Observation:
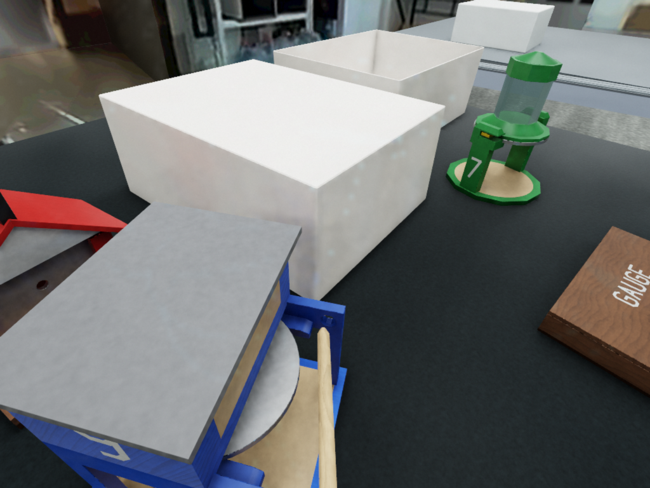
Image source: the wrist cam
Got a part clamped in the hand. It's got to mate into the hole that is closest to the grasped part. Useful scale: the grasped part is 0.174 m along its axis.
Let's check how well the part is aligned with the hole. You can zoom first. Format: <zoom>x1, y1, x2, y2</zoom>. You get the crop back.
<zoom>280, 270, 380, 370</zoom>
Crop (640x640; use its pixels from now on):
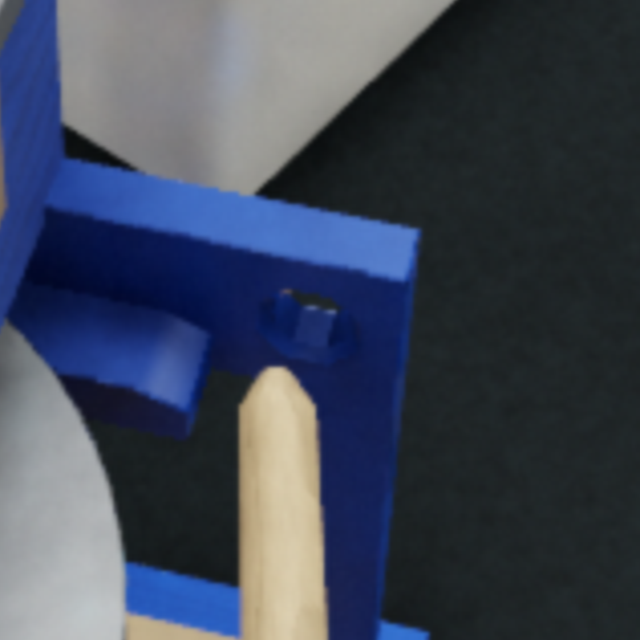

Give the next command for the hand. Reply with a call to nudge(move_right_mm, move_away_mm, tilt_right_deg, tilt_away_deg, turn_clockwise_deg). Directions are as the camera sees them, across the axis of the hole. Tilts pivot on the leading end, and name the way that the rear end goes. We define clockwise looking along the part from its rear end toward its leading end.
nudge(1.9, 9.7, -13, 9, 0)

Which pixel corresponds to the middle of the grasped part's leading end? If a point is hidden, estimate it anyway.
(275, 376)

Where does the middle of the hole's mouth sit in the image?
(308, 326)

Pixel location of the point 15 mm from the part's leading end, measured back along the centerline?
(279, 487)

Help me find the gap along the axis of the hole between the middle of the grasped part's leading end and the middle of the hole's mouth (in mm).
15

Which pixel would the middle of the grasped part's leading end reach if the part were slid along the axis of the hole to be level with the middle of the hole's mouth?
(307, 269)

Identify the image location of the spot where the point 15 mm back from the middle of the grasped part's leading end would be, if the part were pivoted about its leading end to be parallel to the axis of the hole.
(241, 495)
